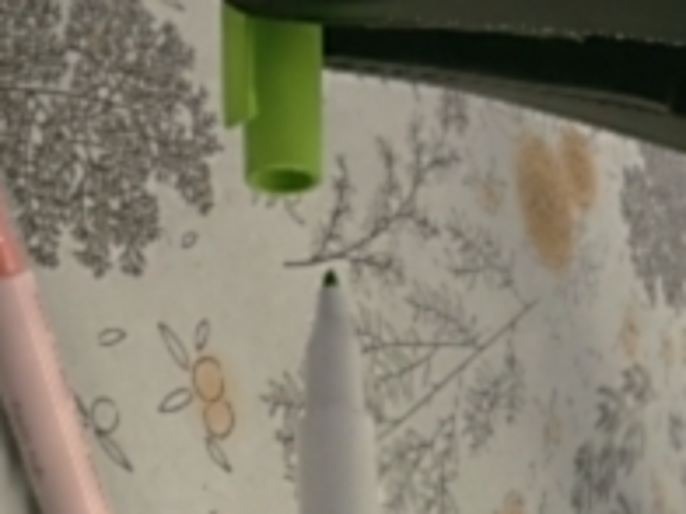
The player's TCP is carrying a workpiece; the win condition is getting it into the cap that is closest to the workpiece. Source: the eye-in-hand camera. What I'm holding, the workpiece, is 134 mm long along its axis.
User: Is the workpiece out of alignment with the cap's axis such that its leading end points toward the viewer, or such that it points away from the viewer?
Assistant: away
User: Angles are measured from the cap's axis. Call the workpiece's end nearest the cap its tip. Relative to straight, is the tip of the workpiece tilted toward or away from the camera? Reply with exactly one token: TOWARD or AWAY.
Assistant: AWAY
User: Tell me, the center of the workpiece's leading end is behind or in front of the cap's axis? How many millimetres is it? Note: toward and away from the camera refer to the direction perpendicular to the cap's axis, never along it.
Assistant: in front, 2 mm
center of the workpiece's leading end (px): (330, 269)
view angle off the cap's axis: 67°
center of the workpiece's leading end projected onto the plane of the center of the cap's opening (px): (328, 174)
